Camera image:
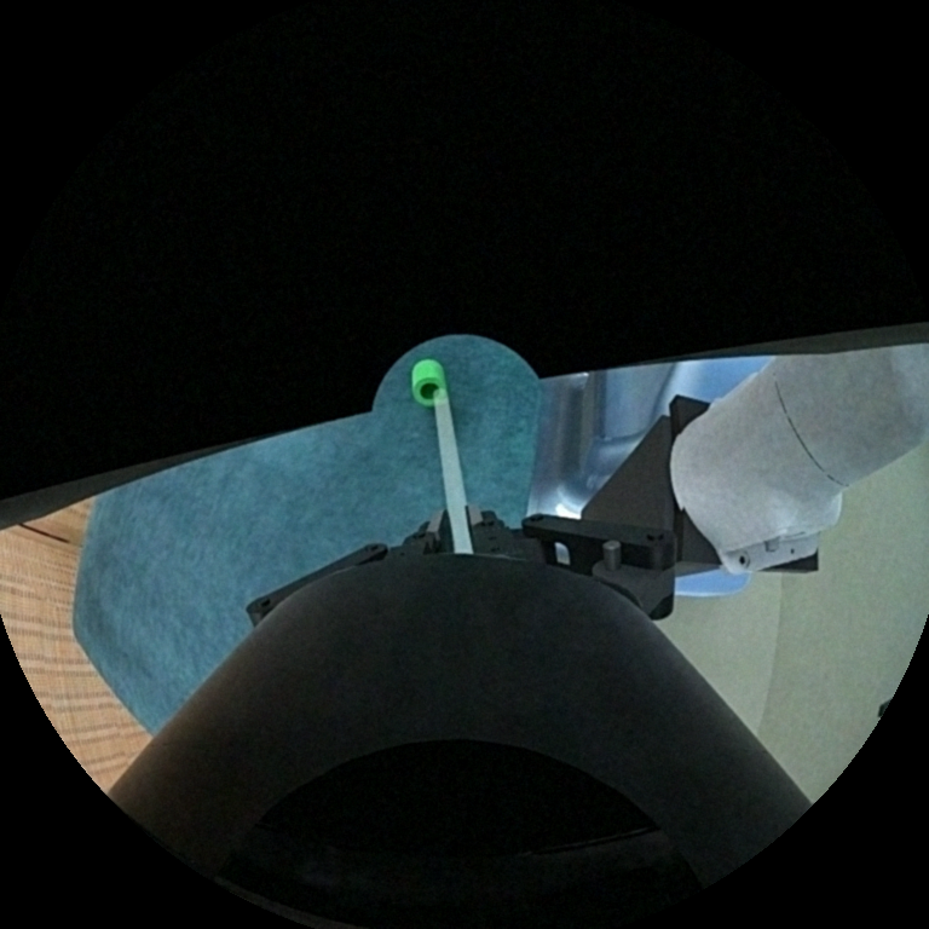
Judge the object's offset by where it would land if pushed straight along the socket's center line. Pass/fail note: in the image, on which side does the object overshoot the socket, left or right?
Right

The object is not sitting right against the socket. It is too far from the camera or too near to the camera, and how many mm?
Too near to the camera, by 4 mm.
